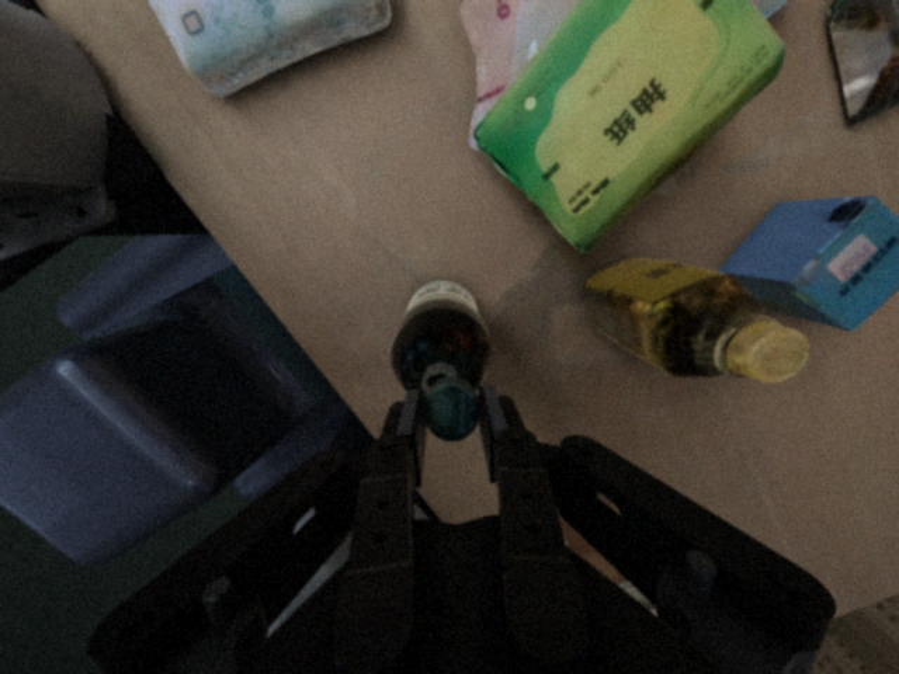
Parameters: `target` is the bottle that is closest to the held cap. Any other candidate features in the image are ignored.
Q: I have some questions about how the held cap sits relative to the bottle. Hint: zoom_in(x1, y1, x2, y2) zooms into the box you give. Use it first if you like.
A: zoom_in(380, 320, 530, 470)
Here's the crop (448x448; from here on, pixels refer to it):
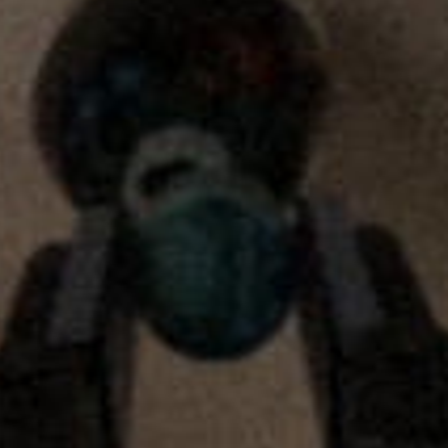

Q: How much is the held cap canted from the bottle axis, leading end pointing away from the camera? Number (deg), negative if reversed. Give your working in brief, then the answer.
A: Leading end at (213, 245)
10 mm back along its center line: (213, 266)
If it were straight, that would be at (214, 279)
The difference has a component of 12.6 px nearer to the camera
At about 6.33 px/mm, that's 12.6 / 6.33 = 2.0 mm
Its back end leans asin(2.0 / 10) = 12° that way, so its leading end points further from the camera
Final answer: +12

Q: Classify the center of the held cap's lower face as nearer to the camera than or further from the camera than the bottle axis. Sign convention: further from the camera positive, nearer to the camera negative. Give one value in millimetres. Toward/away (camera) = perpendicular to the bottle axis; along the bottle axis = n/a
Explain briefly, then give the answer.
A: Leading end at (213, 245), bottle at (180, 202)
Gap along the axis ≈ 21.7 mm
Pushed straight on, it lands at (211, 184)
Its miss has a component of 17.7 px nearer to the camera
Scale that way ≈ 5.35 px/mm
Offset = 17.7 / 5.35 = 3.3 mm
Final answer: -3.3
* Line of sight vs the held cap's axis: 17°
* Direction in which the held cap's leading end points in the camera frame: [0.01, -0.10, 0.99]
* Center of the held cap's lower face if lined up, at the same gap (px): (179, 265)
